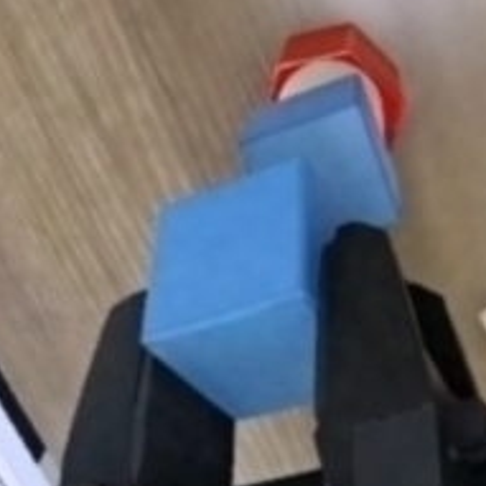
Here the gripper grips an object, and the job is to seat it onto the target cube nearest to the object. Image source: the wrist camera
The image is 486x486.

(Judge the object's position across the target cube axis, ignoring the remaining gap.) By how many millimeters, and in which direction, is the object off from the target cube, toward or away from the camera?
2.7 mm toward the camera
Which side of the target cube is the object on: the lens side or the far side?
the lens side
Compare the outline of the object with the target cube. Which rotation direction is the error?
Counterclockwise
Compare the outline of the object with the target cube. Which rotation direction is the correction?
Clockwise
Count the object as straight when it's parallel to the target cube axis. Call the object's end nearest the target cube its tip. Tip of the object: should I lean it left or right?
Right.
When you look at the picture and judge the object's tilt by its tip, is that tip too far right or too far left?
The tip is too far left.
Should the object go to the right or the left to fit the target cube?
It should go to the right.
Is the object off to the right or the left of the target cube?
It's off to the left.
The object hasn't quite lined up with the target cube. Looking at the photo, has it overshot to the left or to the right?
It has overshot to the left.
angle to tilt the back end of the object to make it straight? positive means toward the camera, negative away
+26°
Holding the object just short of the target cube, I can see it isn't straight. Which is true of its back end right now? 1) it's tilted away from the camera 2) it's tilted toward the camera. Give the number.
1
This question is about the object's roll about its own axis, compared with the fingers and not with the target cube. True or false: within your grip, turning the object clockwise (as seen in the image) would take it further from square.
True
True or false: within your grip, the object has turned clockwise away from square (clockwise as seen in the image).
True
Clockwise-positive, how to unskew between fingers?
-3°
